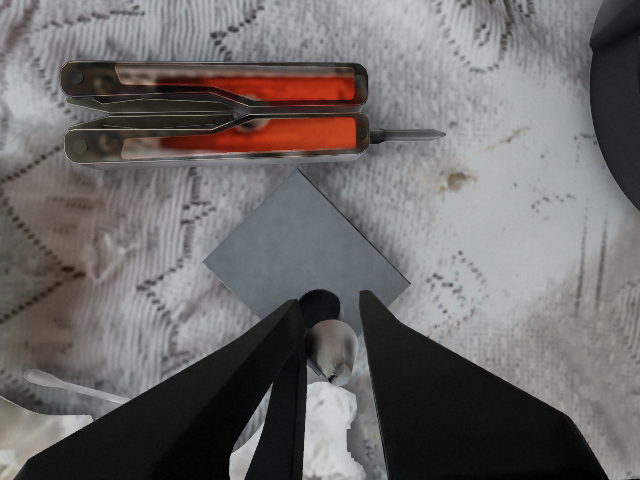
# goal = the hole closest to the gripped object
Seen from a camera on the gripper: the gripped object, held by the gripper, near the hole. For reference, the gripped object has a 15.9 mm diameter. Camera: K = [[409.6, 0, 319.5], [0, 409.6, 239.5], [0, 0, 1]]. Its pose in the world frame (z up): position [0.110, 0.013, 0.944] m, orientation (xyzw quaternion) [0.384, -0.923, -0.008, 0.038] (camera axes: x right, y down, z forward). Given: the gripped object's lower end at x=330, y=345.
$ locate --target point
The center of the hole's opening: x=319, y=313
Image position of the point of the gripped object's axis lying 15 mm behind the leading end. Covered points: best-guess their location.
x=338, y=369

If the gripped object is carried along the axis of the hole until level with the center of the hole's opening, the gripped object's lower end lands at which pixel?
x=323, y=322

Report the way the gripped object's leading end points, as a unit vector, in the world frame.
[0.10, -0.05, -0.99]

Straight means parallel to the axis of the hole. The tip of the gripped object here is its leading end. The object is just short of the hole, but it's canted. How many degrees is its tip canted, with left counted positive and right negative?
+2°

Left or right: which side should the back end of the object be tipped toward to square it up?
Left

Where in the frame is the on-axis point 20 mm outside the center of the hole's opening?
x=323, y=327

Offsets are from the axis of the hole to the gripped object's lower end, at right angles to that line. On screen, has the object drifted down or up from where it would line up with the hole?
Down

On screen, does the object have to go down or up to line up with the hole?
Up

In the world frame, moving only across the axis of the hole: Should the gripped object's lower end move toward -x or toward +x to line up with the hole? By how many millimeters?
+x, 3.4 mm

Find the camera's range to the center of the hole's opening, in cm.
15.0 cm

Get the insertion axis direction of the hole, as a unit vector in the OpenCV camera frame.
[-0.06, -0.04, 1.00]

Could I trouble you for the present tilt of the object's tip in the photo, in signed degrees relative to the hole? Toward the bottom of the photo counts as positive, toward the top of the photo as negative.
-6°

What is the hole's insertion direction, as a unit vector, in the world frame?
[0.00, 0.00, -1.00]

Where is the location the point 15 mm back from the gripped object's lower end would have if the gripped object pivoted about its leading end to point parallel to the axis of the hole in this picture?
x=336, y=363

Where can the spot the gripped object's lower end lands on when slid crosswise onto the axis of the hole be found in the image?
x=325, y=334

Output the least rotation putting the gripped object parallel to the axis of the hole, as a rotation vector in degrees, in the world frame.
[3, 6, 0]
